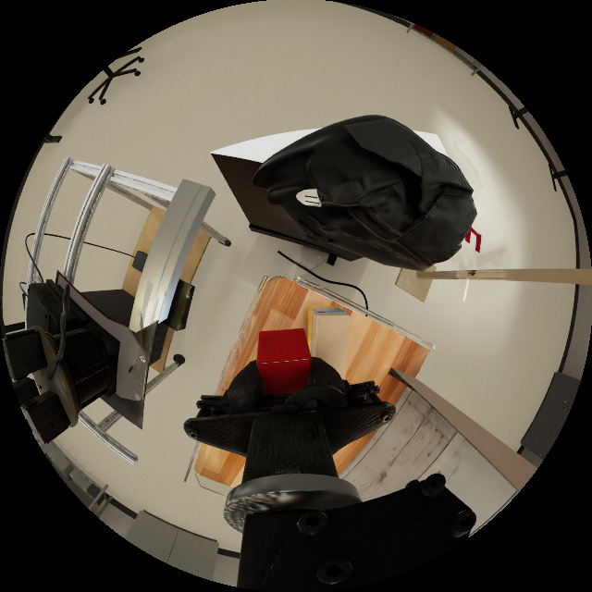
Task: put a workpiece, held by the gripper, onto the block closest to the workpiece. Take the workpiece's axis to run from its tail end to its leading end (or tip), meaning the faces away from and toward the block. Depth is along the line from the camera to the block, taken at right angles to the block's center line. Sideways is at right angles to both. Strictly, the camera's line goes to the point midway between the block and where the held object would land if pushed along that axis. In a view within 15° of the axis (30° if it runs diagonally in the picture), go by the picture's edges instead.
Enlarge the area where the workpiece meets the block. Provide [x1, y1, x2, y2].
[190, 200, 420, 430]
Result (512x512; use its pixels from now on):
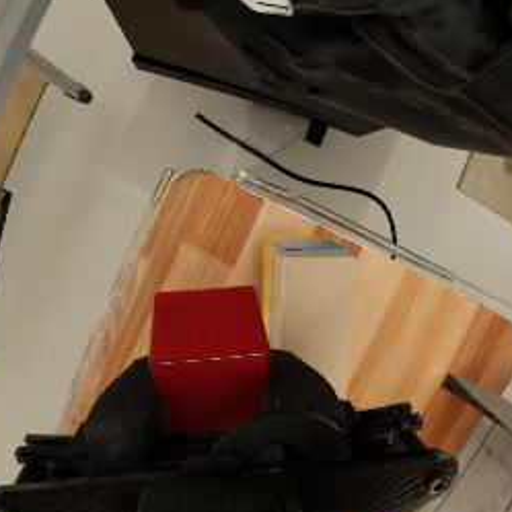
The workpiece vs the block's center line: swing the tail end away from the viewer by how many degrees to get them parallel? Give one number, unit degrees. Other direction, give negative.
-22
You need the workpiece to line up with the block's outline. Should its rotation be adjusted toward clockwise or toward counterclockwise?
It should be adjusted toward clockwise.
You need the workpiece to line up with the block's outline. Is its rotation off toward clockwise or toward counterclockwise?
It's off toward counterclockwise.
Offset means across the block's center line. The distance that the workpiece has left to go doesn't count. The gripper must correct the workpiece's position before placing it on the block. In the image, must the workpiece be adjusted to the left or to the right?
To the right
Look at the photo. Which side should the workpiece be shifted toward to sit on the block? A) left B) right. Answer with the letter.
B
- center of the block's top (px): (316, 333)
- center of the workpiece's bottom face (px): (212, 359)
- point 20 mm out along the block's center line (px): (330, 351)
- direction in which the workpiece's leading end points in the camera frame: [-0.08, -0.45, 0.89]
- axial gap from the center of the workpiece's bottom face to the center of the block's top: 0.021 m
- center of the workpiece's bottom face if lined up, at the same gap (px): (330, 352)
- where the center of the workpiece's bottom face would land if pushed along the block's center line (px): (212, 338)
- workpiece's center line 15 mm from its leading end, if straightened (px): (213, 377)
